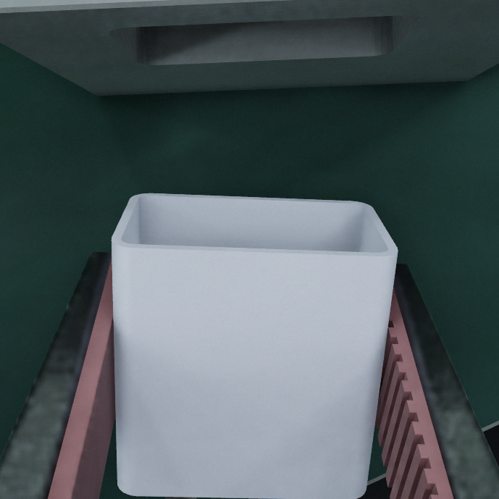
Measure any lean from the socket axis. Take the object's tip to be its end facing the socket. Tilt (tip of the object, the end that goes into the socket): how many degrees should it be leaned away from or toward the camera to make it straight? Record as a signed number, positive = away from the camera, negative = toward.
17°
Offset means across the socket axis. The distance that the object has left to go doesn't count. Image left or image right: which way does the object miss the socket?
Image left
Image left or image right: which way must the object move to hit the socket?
Image right
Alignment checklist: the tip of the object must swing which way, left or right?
left
